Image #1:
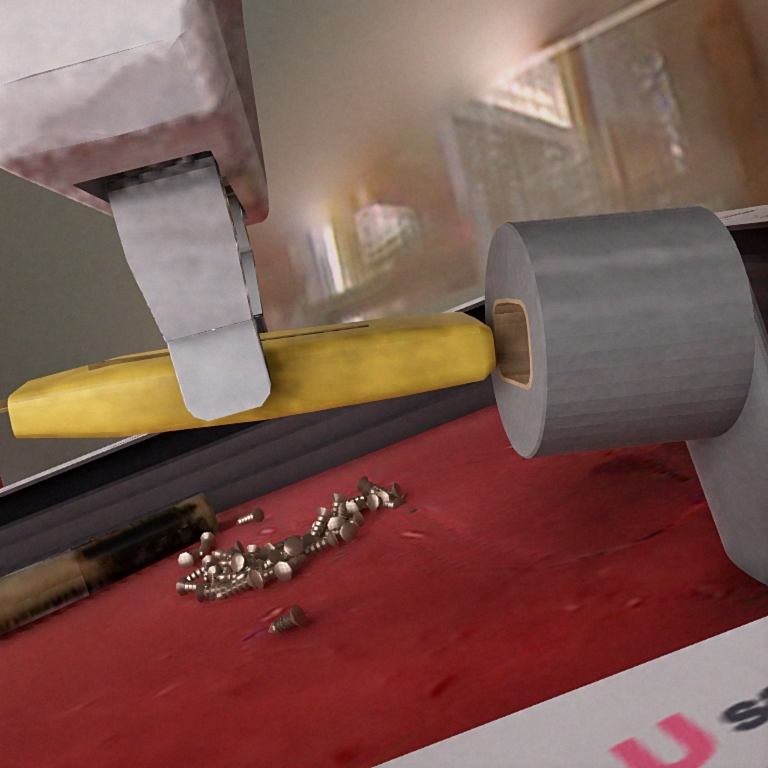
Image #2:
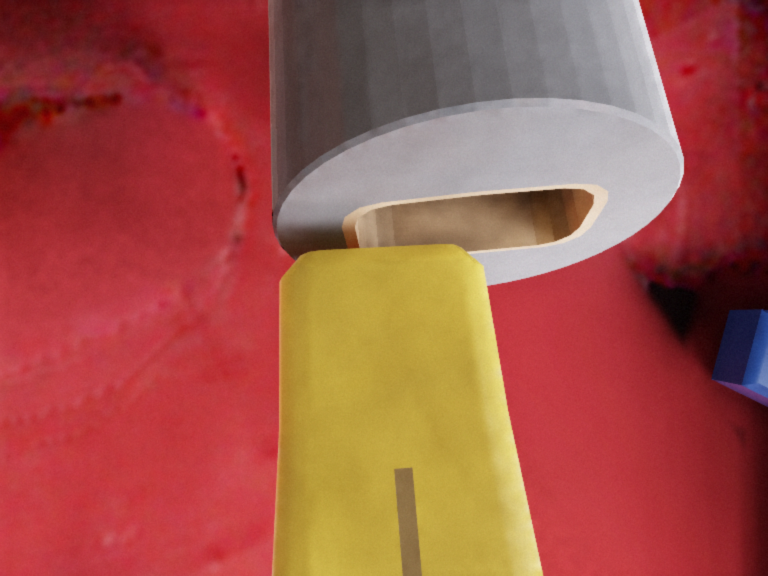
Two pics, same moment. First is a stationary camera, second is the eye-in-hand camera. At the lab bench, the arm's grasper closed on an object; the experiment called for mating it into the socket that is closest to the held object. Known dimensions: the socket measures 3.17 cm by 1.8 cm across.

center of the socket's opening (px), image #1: (510, 341)
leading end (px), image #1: (484, 342)
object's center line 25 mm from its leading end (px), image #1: (383, 357)
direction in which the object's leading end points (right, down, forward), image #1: [0.99, -0.15, 0.08]
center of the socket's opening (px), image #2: (471, 226)
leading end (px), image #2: (380, 259)
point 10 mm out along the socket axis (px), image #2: (481, 295)
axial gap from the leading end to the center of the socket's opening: 3.4 mm
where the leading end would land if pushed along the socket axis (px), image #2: (378, 237)
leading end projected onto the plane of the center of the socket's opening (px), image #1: (498, 341)

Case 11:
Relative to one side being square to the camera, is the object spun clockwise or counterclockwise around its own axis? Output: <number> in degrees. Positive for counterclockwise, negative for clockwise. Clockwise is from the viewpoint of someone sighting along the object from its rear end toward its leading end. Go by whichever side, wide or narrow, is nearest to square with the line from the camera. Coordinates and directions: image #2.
-5

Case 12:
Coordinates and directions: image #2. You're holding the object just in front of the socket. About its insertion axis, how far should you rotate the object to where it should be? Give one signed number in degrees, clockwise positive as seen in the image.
-7°

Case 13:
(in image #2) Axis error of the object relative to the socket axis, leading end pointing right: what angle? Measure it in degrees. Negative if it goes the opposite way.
1

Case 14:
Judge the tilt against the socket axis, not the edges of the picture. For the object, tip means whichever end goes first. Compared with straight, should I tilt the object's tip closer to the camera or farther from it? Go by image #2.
Farther from the camera.
